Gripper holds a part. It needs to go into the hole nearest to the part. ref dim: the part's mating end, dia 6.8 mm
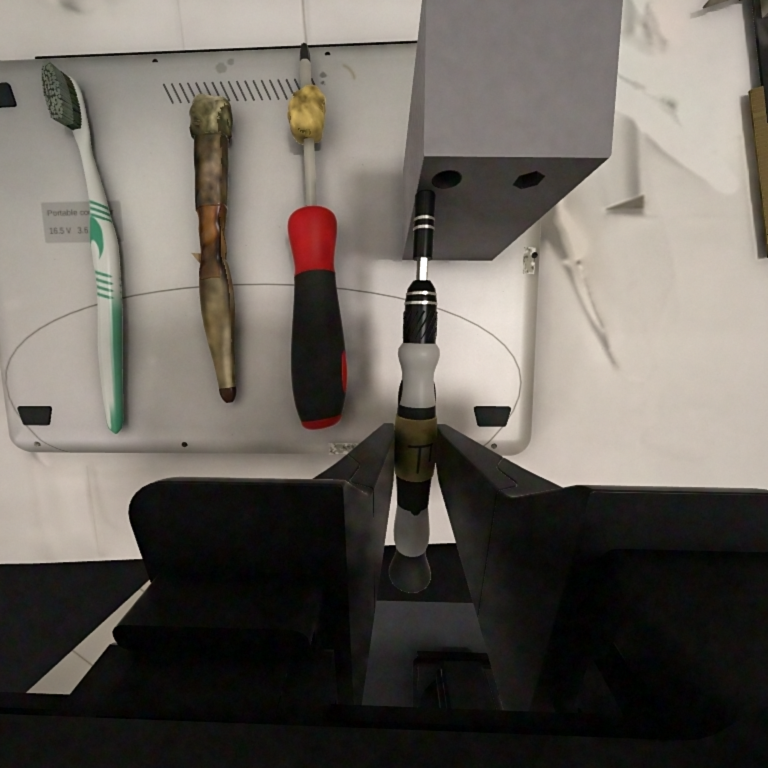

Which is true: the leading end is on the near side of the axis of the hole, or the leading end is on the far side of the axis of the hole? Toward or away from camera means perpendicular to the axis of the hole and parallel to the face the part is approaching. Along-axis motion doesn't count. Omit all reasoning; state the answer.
far side
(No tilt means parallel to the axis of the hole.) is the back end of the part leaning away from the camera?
yes
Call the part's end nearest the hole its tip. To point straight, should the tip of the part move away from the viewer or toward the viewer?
away
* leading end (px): (425, 194)
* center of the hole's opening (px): (446, 179)
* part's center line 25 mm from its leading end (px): (421, 276)
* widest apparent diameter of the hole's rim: 29 px
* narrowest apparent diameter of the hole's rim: 17 px
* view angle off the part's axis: 66°
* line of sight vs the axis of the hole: 60°
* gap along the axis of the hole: 1.6 mm
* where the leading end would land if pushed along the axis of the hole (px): (425, 188)
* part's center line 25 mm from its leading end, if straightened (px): (423, 275)
